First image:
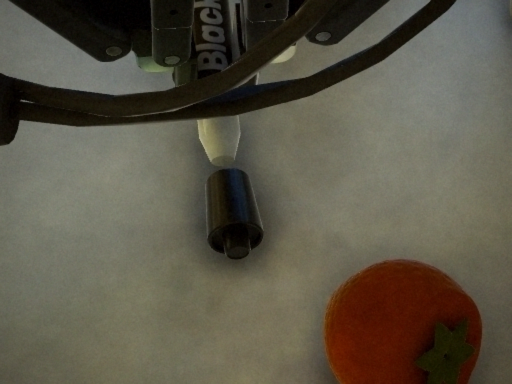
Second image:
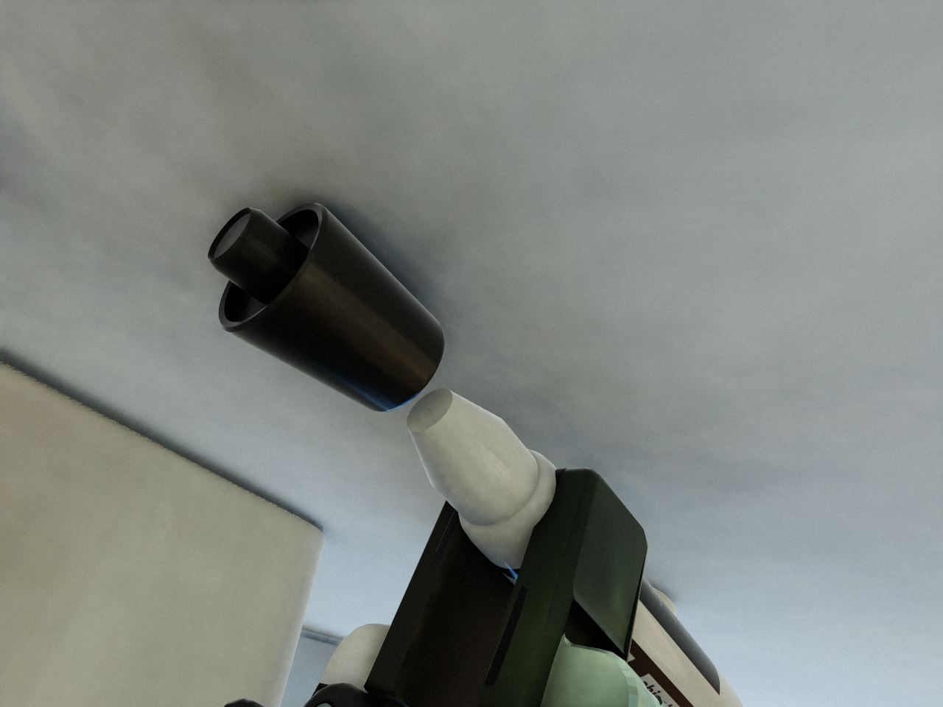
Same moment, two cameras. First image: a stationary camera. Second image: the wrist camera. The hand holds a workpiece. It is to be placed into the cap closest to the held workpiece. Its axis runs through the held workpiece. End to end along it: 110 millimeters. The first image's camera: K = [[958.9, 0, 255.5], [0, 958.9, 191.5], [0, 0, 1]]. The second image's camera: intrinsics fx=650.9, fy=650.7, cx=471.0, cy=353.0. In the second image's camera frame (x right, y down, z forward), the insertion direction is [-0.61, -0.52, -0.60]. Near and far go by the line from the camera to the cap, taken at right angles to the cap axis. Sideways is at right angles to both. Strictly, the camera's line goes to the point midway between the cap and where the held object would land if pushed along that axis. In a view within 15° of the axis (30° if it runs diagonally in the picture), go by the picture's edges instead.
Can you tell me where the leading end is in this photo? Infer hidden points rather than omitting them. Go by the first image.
(222, 160)
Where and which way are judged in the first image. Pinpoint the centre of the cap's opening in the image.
(227, 182)
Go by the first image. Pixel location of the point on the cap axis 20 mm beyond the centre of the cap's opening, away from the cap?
(221, 138)
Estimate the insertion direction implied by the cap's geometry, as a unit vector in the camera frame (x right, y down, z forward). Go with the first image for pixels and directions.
[0.13, 0.79, -0.60]
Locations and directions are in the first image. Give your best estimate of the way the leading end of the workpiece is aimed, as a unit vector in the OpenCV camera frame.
[0.12, 0.90, -0.42]
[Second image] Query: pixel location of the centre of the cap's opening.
(403, 364)
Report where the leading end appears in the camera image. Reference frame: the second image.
(429, 409)
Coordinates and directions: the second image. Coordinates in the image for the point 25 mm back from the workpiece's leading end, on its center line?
(518, 508)
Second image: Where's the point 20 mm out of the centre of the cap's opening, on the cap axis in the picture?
(487, 427)
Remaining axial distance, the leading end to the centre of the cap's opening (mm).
6.1 mm
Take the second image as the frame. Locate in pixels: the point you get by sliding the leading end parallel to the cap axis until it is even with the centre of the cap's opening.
(400, 388)
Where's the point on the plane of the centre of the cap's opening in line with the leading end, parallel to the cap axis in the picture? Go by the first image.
(224, 174)
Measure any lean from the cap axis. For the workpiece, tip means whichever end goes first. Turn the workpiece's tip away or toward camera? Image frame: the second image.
toward
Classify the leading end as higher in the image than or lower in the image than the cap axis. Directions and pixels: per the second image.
Lower
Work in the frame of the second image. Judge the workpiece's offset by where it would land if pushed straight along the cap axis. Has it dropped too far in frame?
Yes
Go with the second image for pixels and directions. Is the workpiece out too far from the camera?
No
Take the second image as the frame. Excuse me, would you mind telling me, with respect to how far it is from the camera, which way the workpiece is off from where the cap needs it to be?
Too near the camera
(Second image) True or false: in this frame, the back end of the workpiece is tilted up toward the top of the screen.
False
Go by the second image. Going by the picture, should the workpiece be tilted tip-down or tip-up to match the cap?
tip-down
